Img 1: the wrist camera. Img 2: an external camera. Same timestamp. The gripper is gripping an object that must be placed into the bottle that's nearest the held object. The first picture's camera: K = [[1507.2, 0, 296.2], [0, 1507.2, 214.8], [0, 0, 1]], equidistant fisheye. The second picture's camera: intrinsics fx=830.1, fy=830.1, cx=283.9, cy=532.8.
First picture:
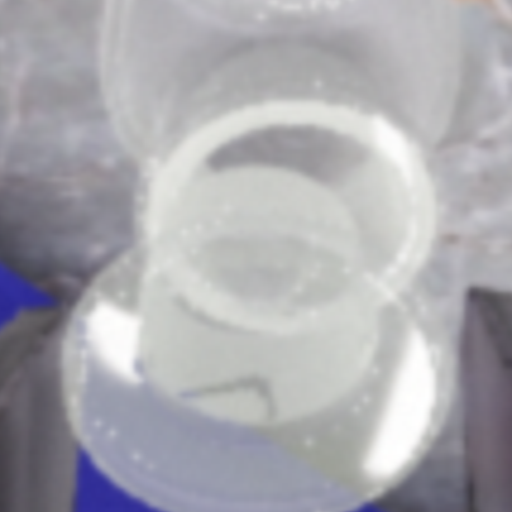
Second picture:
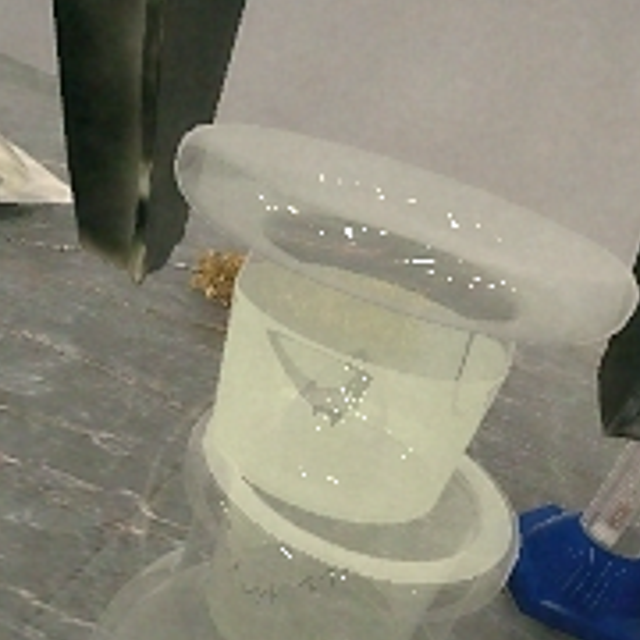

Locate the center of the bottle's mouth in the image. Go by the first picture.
[292, 222]
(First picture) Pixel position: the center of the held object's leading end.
[256, 253]
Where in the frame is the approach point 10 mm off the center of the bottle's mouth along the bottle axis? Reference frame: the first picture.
[295, 281]
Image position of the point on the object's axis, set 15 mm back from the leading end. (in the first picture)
[256, 338]
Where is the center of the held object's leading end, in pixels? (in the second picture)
[326, 455]
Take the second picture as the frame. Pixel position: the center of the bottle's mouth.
[361, 474]
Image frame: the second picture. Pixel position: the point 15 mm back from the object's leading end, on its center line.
[379, 304]
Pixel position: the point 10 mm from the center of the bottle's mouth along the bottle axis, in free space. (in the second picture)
[397, 386]
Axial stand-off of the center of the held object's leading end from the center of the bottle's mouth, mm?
2 mm
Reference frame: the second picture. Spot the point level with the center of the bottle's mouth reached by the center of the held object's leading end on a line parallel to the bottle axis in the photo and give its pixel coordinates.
[319, 473]
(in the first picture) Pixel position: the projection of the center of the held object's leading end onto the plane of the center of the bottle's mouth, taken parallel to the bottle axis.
[255, 241]
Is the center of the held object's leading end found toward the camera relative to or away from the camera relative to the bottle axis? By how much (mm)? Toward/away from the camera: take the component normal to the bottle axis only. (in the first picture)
2 mm away
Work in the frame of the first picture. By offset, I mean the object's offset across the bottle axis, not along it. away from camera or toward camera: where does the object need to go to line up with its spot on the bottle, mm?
toward camera, 2 mm
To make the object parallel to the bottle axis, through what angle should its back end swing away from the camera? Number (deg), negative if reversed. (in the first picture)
4
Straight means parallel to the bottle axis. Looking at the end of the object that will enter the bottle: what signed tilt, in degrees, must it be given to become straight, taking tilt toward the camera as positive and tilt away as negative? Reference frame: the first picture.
4°
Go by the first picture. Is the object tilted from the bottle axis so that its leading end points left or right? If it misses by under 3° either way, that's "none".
none
